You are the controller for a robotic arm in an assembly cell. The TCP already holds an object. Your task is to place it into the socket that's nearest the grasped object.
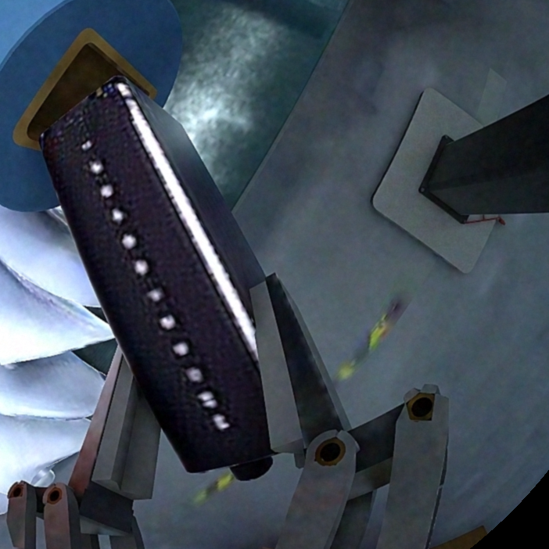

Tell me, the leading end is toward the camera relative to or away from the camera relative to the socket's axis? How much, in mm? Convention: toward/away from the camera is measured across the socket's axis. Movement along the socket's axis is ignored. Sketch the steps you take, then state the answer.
Leading end at (116, 129), socket at (96, 111)
Gap along the axis ≈ 14.0 mm
Pushed straight in, it lands at (97, 114)
Its miss has a component of 3.1 px away from the camera
Scale that way ≈ 1.09 px/mm
Offset = 3.1 / 1.09 = 2.8 mm
=> away, 2.8 mm

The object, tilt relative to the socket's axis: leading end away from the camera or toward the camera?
away

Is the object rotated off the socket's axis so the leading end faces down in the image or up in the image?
up

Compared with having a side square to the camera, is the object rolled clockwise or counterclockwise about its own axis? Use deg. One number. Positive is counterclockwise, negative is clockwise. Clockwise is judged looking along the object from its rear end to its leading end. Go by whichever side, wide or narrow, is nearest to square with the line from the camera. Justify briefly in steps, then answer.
Across its leading end, its midline runs from (80, 155) to (154, 101)
Square to the camera, that would run from (73, 150) to (159, 109)
So it's rolled about 20° counterclockwise
=> 20

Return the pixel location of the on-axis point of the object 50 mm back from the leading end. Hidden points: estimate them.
(159, 220)

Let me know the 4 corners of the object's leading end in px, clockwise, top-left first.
(32, 137), (117, 70), (180, 124), (115, 167)

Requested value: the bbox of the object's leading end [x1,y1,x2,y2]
[32, 70, 180, 167]

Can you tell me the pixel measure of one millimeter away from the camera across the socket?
1.1

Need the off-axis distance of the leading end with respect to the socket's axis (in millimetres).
3.0 mm
